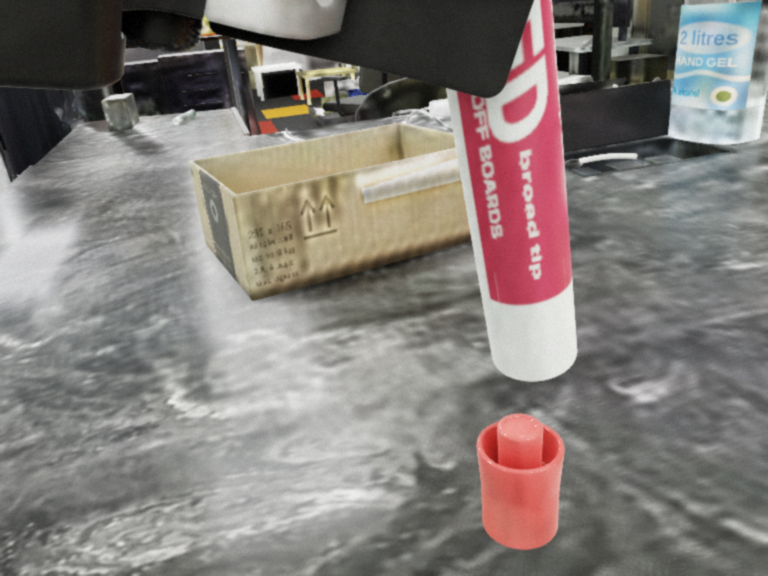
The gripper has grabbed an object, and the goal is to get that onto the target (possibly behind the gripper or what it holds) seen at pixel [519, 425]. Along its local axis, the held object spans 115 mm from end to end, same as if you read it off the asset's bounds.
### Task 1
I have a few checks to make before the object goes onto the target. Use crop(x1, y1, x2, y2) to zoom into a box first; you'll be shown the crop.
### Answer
crop(310, 190, 650, 530)
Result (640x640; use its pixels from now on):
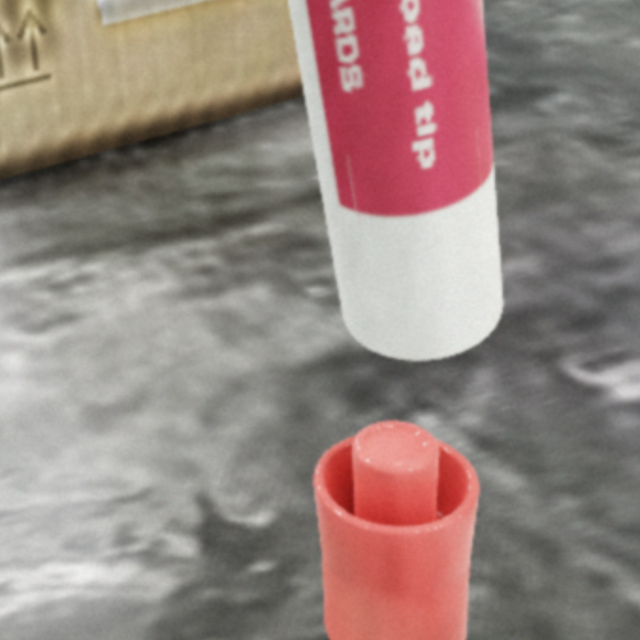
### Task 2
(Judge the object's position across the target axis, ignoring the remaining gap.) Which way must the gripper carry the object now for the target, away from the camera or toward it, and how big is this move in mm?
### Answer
Toward the camera, 1.2 mm.
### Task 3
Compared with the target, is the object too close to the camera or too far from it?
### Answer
Too far
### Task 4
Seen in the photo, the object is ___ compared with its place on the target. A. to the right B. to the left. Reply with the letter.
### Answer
A
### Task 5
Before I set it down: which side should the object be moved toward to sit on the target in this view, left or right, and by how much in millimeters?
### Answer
Left, 2.8 millimeters
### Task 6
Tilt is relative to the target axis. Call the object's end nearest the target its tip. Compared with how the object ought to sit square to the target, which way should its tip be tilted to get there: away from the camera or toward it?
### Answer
Toward it
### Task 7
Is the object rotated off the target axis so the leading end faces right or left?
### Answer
Right
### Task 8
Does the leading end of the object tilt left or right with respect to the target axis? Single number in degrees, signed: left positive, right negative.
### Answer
-6
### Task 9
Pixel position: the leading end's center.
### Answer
(422, 310)
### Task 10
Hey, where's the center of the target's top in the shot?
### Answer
(395, 443)
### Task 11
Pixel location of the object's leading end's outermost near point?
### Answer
(423, 364)
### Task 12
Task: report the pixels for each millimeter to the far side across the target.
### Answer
5.3
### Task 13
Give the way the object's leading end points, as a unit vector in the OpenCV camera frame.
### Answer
[0.22, 0.81, 0.54]
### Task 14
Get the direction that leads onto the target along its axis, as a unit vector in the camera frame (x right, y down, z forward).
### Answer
[0.08, 0.91, 0.41]
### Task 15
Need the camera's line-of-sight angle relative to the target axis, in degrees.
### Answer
53°
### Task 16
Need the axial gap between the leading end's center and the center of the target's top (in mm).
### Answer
16.9 mm
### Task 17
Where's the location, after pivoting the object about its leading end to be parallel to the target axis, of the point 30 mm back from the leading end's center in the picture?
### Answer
(425, 45)
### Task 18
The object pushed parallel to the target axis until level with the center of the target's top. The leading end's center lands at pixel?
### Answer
(420, 438)
